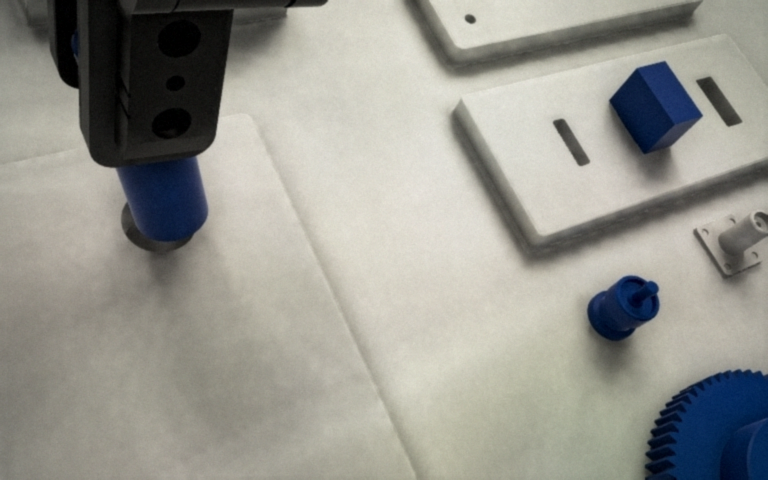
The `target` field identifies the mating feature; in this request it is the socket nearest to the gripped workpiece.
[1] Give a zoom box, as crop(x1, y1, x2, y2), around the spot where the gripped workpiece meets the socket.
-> crop(60, 140, 230, 310)
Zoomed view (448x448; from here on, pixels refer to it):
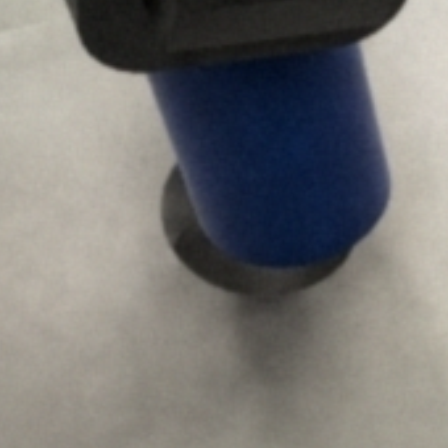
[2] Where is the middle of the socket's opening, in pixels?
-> (263, 208)
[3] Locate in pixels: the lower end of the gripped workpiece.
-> (295, 195)
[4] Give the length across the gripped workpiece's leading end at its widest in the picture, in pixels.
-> 196
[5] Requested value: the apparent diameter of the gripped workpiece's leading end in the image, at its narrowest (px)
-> 145
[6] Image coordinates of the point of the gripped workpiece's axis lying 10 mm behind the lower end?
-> (272, 117)
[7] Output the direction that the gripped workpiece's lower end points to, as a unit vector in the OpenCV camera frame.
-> [-0.04, 0.60, 0.80]
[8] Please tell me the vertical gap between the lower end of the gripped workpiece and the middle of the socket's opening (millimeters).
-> 7.3
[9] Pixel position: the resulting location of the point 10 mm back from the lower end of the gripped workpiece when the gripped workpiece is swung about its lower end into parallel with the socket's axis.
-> (299, 135)
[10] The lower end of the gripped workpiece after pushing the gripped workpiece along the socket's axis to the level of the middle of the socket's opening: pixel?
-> (292, 235)
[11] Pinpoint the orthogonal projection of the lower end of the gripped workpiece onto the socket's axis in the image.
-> (265, 167)
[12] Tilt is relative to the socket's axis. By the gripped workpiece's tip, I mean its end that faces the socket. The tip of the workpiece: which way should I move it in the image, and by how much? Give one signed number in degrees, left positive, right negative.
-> 12.7°
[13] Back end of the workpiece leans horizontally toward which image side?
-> Left
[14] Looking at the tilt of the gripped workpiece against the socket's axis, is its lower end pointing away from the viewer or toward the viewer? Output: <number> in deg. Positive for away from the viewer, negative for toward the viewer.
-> -10.0
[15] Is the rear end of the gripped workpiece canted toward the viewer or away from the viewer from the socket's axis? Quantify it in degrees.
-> 10.0° away
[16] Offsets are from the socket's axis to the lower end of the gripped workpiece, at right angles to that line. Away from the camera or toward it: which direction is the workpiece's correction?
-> Away from the camera.
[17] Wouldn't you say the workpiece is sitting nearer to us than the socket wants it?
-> Yes
